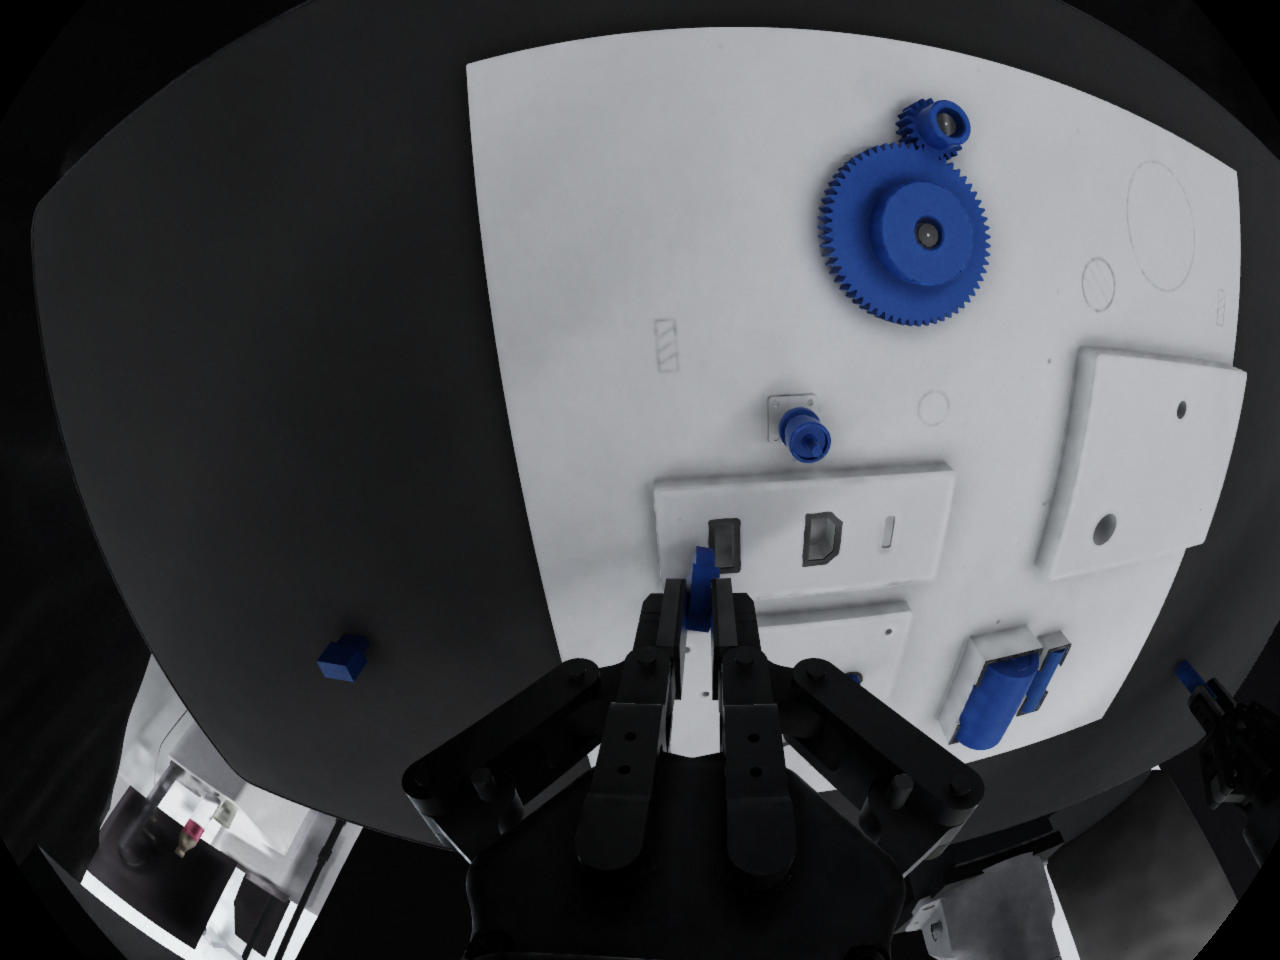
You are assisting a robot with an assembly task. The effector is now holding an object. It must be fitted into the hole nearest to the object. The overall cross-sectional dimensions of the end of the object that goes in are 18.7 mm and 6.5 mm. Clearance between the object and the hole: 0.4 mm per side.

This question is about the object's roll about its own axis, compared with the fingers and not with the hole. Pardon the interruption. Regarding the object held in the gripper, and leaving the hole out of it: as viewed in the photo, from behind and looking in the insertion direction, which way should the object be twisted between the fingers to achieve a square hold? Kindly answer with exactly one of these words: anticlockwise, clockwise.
anticlockwise
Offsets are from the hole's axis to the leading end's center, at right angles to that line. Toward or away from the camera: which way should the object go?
Toward the camera
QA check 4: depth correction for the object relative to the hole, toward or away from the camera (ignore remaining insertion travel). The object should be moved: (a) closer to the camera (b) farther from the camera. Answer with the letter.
a
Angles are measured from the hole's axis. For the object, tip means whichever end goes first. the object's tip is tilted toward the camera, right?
yes
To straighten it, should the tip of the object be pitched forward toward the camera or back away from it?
The tip should be pitched back away from the camera.
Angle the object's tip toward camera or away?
away
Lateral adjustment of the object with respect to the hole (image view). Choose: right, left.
Right
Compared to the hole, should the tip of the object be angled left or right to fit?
Left.
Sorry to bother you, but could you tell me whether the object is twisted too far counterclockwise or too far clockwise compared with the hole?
Clockwise
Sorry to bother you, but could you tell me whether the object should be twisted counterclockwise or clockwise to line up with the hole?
Counterclockwise
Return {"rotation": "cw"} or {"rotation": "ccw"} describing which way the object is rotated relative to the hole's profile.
{"rotation": "cw"}
